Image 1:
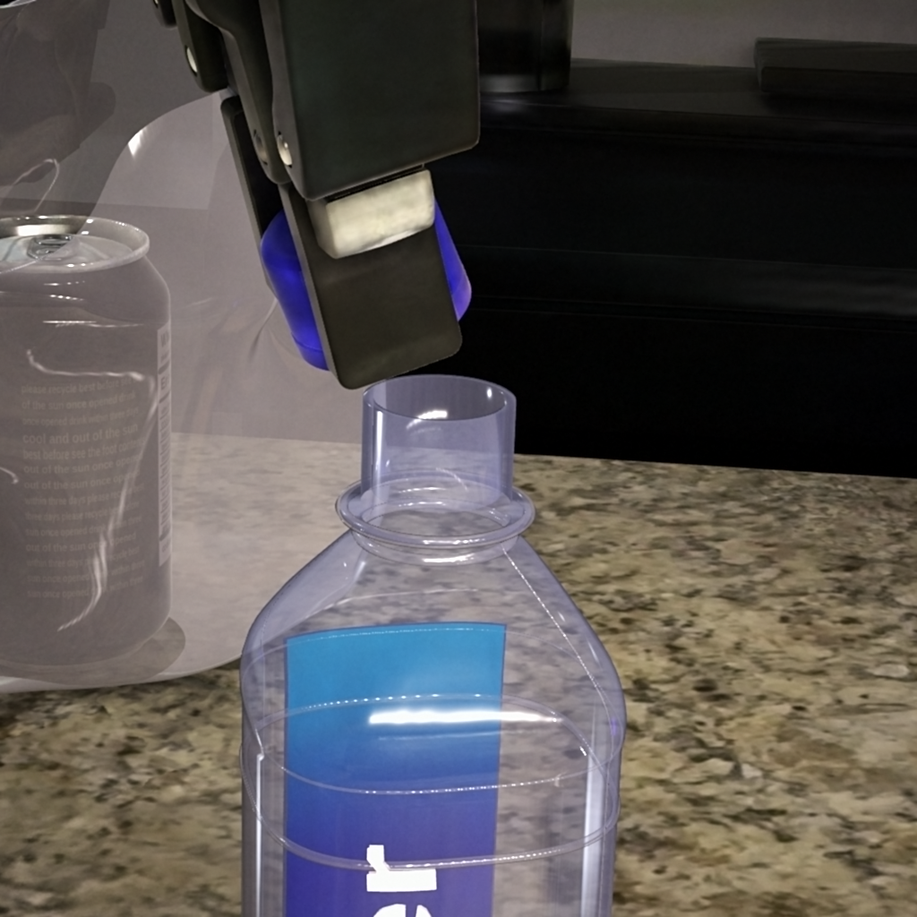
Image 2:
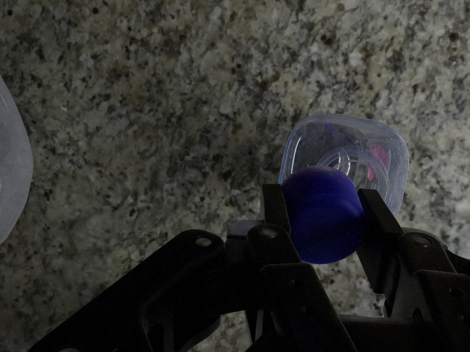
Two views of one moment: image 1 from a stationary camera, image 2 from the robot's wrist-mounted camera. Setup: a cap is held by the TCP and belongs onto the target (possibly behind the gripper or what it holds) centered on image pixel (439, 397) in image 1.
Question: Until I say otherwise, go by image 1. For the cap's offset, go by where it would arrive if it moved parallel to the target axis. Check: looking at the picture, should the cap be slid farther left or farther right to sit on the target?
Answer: Farther right
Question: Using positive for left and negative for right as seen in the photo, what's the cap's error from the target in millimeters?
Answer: +9.5 mm
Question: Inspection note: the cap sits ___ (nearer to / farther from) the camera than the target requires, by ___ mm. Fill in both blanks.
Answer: Farther from, 13.6 mm
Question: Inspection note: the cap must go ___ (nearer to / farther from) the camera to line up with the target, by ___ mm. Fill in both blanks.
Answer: Nearer to, 13.6 mm
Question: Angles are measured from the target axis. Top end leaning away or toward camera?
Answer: toward
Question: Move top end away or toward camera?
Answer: away
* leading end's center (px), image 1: (384, 318)
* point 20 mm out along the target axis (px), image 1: (443, 280)
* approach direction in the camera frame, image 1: [-0.04, 0.94, 0.35]
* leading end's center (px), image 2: (315, 200)
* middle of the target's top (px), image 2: (355, 188)
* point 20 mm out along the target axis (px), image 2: (364, 195)
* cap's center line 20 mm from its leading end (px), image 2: (323, 231)
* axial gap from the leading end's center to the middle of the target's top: 9.1 mm
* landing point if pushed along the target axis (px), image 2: (314, 197)
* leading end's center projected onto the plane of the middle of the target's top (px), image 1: (383, 370)
